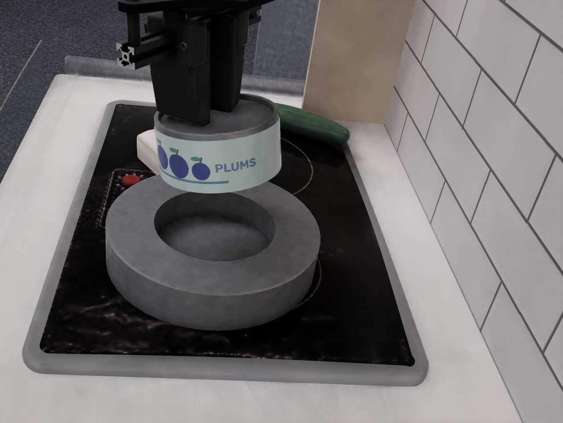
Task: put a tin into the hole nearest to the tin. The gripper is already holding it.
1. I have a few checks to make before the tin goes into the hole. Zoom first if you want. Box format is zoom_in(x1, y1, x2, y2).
zoom_in(60, 80, 320, 340)
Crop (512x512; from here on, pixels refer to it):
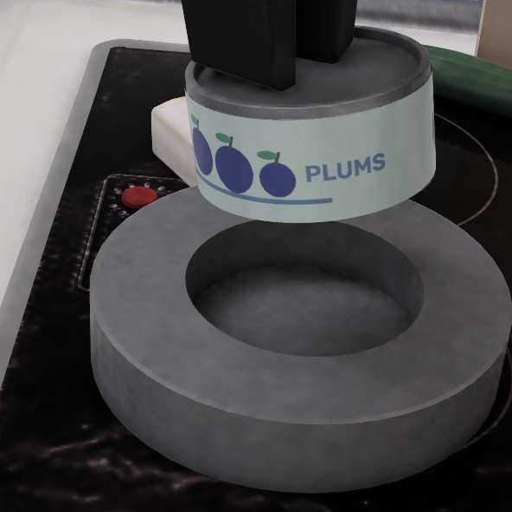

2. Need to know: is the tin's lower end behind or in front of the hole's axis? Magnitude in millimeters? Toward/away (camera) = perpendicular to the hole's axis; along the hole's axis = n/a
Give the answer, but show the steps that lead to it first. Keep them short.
Bottom at (317,169), hole at (306,281)
Gap along the axis ≈ 34.3 mm
Pushed straight in, it lands at (307,273)
Its miss has a component of 8.0 px away from the viewer
Scale that way ≈ 2.04 px/mm
Offset = 8.0 / 2.04 = 3.9 mm
Final answer: 3.9 mm behind

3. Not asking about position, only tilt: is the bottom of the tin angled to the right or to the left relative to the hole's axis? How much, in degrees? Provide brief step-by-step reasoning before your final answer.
Bottom at (317,169)
30 mm back along its center line: (308,62)
If it were straight, that would be at (327,67)
The difference has a component of 19.9 px to the left
At about 3.92 px/mm, that's 19.9 / 3.92 = 5.1 mm
Its rear end leans asin(5.1 / 30) = 10° that way, so its bottom points to the right
Final answer: 10 degrees right

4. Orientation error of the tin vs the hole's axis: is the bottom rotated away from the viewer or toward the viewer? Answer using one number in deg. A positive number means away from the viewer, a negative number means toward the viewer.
-6
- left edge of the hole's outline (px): (186,269)
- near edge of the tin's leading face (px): (309,222)
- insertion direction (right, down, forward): [-0.14, 0.82, 0.55]
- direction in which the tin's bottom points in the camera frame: [0.04, 0.88, 0.48]
